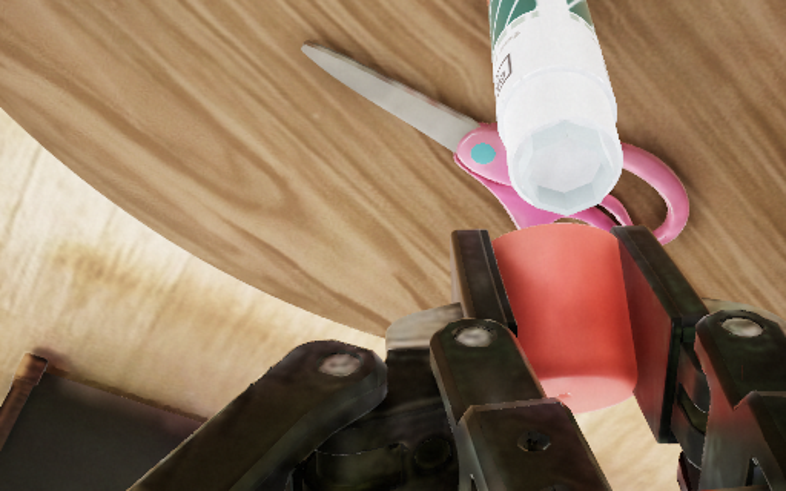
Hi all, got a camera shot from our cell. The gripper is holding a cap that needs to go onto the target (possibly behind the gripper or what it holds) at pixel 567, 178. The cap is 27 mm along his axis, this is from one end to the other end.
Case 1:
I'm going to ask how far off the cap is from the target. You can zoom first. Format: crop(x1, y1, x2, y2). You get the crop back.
crop(340, 10, 740, 410)
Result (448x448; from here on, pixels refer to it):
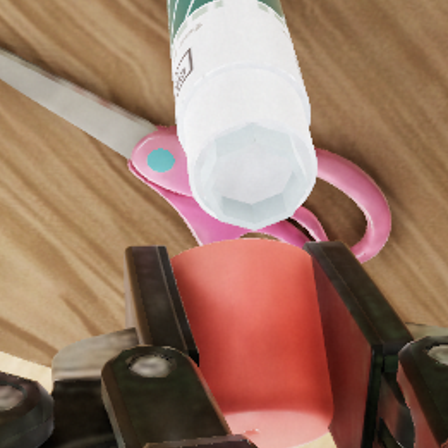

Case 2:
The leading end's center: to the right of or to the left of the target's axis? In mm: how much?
Left, 6.0 mm

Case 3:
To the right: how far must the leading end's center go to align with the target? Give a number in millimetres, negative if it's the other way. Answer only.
6.0

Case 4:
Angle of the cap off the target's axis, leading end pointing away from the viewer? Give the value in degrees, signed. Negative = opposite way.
-26

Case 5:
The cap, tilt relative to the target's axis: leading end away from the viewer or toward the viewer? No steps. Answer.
Toward

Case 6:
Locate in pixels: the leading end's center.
[232, 275]

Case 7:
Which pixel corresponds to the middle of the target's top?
[255, 187]

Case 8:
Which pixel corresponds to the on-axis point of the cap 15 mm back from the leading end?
[243, 362]

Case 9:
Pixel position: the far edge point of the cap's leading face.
[239, 307]

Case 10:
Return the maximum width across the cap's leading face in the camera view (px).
164 px

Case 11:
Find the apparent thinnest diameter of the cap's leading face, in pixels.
69 px

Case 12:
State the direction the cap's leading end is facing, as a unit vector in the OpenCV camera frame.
[-0.04, -0.89, 0.45]

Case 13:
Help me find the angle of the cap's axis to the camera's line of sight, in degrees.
65 degrees

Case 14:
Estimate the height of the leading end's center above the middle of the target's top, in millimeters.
25.1 mm

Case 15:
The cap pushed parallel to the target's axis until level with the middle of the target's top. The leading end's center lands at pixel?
[221, 190]
